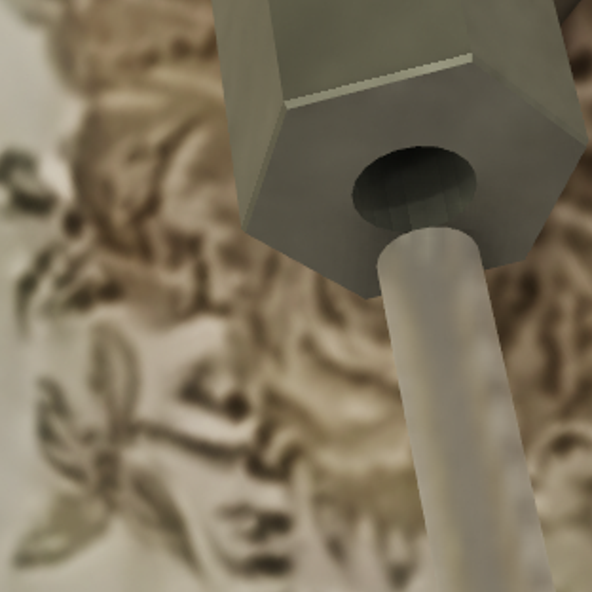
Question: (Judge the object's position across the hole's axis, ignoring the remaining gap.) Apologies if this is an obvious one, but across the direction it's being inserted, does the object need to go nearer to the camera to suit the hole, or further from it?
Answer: nearer
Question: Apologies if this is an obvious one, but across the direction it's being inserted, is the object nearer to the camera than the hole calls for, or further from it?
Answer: further
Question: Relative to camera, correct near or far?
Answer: Near
